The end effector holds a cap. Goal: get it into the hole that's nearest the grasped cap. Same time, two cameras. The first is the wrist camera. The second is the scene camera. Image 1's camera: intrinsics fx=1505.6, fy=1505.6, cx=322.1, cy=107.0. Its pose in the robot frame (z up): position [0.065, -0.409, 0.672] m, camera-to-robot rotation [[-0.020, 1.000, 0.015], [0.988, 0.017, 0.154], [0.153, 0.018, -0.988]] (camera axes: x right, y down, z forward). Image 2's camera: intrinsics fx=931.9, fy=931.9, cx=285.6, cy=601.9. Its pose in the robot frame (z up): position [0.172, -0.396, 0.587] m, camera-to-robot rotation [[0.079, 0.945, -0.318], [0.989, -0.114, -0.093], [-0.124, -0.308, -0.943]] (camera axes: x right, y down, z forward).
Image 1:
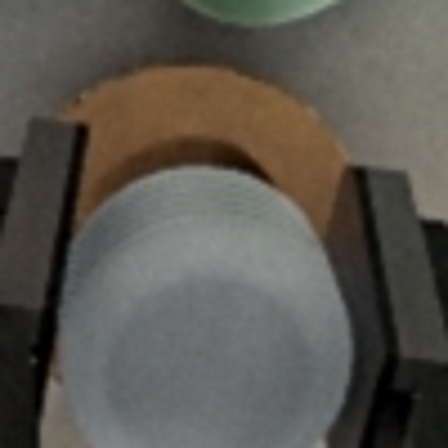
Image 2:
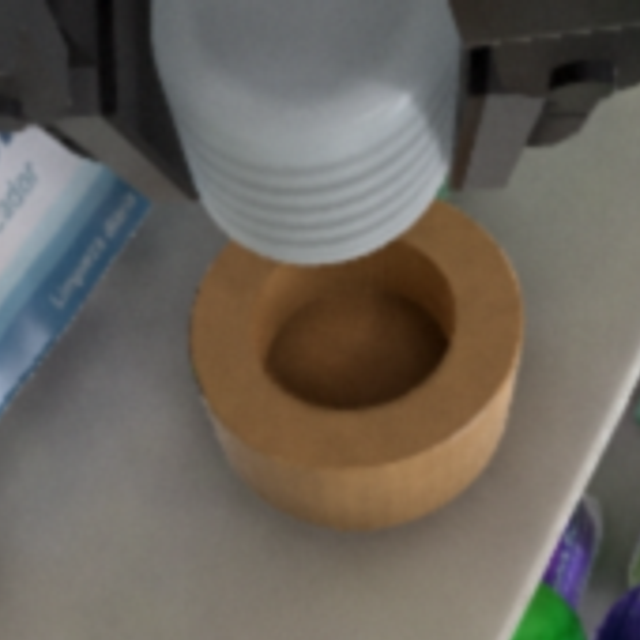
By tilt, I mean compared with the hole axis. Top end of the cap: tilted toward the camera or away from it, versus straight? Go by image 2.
Toward

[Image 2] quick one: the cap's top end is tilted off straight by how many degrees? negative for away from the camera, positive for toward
+11.6°

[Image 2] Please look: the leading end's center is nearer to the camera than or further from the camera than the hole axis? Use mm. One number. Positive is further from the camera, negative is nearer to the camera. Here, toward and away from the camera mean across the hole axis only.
-1.2

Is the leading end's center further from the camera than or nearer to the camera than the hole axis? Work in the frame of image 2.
Nearer

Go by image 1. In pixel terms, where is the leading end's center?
(196, 294)

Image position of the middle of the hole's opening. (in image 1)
(189, 248)

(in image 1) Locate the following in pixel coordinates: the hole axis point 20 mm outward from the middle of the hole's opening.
(199, 266)

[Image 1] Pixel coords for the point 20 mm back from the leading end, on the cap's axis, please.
(205, 362)

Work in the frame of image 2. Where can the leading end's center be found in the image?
(320, 139)

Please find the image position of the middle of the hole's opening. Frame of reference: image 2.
(351, 319)

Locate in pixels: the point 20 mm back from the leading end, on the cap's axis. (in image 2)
(301, 10)

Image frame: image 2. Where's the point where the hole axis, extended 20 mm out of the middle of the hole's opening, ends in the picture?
(343, 228)

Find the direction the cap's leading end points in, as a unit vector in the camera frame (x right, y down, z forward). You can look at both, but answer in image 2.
[0.13, 0.11, 0.99]

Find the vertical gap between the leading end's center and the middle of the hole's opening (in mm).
36.7 mm

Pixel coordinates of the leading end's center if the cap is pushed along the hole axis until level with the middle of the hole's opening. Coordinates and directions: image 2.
(342, 327)

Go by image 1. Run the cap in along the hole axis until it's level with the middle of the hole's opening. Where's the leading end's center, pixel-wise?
(177, 257)
